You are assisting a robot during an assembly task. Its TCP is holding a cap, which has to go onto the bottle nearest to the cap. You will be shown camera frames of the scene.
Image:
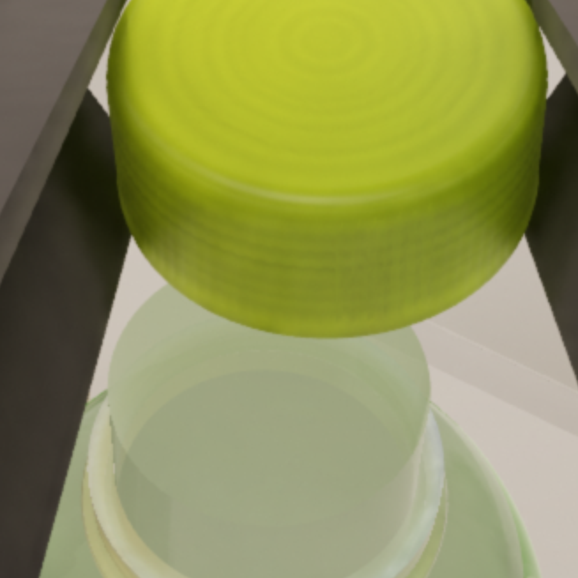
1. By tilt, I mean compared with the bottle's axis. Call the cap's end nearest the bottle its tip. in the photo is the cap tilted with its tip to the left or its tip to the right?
right
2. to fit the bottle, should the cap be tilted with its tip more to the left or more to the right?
left
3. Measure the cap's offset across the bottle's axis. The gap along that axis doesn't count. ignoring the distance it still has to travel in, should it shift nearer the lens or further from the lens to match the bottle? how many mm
nearer the lens, 6 mm
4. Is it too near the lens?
No
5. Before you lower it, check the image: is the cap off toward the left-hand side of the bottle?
No
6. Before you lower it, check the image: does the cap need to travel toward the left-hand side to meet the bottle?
Yes
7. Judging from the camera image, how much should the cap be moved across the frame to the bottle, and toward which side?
3 mm toward the left
